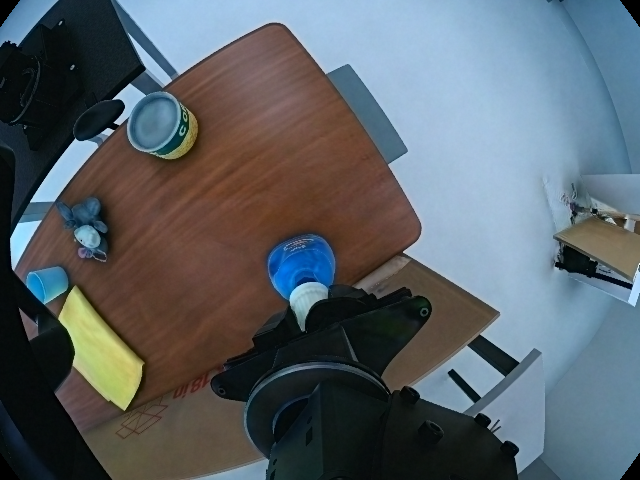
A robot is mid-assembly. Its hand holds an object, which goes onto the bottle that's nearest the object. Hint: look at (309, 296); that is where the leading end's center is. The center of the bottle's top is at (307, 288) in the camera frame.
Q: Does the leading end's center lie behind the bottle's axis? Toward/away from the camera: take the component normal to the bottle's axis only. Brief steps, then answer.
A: Leading end at (309, 296), bottle at (307, 288)
Gap along the axis ≈ 26.0 mm
Pushed straight on, it lands at (306, 284)
Its miss has a component of 3.7 px toward the viewer
Scale that way ≈ 1.28 px/mm
Offset = 3.7 / 1.28 = 2.9 mm
So: no

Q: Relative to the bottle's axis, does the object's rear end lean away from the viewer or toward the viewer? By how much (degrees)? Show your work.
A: If it were straight, the object would be seen about 20° from end-on
It's seen about 45° from end-on
Its rear end leans 45 - 20 = 25° away from the viewer, so its leading end points toward the viewer
So: 25° away

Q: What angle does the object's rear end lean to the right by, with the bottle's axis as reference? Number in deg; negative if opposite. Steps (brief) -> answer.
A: Leading end at (309, 296)
10 mm back along its center line: (312, 307)
If it were straight, that would be at (310, 301)
The difference has a component of 1.0 px to the right
At about 1.63 px/mm, that's 1.0 / 1.63 = 0.6 mm
Its rear end leans asin(0.6 / 10) = 3° that way, so its leading end points to the left
So: 3
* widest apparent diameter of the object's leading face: 40 px
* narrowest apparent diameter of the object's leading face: 28 px
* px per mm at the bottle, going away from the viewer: 1.3
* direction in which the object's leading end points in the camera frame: [-0.25, -0.51, 0.82]
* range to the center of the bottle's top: 19.7 cm
